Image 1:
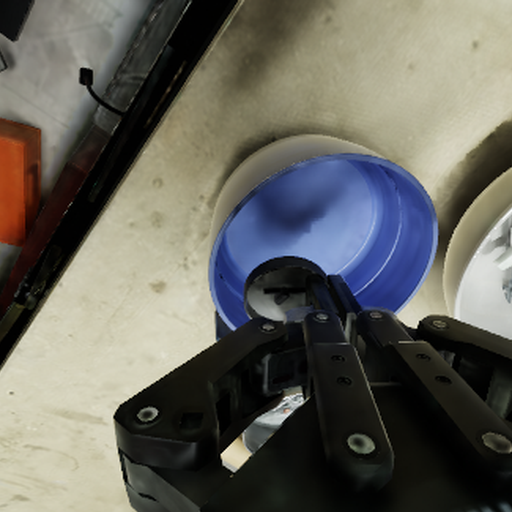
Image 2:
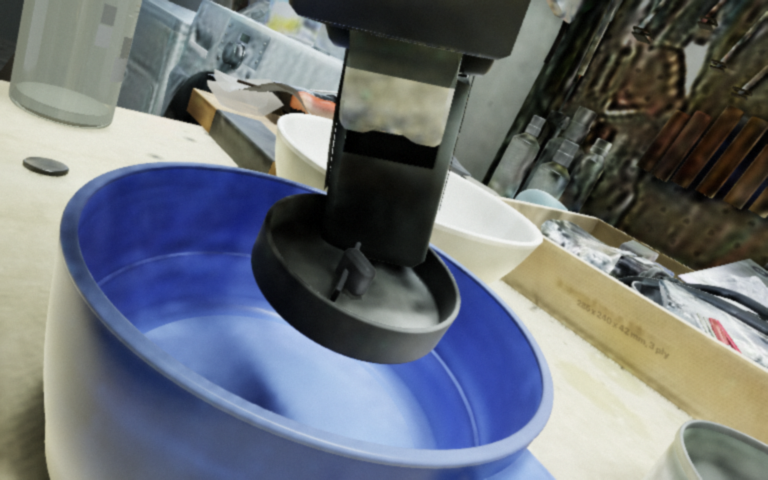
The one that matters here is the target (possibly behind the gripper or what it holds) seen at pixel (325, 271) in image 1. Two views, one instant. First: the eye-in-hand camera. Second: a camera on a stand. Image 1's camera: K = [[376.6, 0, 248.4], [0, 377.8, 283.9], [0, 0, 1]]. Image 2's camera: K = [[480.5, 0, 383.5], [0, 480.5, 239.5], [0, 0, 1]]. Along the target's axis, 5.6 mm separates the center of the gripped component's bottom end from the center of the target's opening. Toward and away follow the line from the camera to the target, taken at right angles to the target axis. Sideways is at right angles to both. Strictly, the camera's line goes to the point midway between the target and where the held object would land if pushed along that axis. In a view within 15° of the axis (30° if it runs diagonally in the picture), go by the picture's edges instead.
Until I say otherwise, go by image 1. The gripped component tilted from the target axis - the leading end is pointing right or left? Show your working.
Leading end at (286, 289)
10 mm back along its center line: (288, 305)
If it were straight, that would be at (291, 303)
The difference has a component of 3.5 px left
At about 2.33 px/mm, that's 3.5 / 2.33 = 1.5 mm
Its back end leans asin(1.5 / 10) = 9° that way, so its leading end points right
Final answer: Right
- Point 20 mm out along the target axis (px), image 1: (340, 298)
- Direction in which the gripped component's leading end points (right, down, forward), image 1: [-0.01, -0.64, 0.77]
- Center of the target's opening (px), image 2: (338, 265)
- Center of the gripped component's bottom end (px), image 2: (350, 286)
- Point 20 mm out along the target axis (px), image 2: (373, 188)
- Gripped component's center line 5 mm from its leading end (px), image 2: (361, 266)
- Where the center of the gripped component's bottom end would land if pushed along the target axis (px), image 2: (338, 310)
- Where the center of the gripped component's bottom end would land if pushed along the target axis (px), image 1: (283, 282)

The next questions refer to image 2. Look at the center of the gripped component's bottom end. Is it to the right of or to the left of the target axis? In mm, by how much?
3.9 mm right

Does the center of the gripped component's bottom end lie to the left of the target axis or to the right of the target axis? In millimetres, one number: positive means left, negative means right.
-3.9
